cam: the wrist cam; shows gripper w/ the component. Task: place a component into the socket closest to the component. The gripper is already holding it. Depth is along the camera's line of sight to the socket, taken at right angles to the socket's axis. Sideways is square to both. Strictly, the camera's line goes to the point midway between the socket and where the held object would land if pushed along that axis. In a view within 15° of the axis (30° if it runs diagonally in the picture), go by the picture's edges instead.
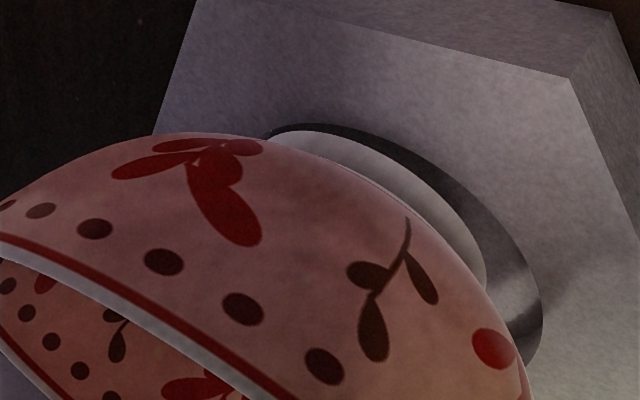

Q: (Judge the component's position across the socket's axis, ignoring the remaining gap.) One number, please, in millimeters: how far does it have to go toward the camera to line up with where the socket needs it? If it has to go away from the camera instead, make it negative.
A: -15.2 mm
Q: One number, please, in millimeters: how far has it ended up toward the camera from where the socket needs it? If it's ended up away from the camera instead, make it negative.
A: +15.2 mm
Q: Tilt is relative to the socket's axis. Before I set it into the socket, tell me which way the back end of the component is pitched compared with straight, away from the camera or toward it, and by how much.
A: Away from the camera by 6.5°
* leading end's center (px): [362, 232]
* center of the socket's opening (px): [373, 268]
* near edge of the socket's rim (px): [447, 173]
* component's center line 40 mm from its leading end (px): [254, 388]
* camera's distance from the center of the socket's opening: 17.6 cm
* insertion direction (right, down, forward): [0.53, -0.61, 0.59]
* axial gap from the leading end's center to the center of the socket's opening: 4.7 mm
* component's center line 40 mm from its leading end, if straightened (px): [252, 375]
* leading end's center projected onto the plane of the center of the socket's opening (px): [373, 217]
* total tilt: 6.9°
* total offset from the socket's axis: 16.6 mm
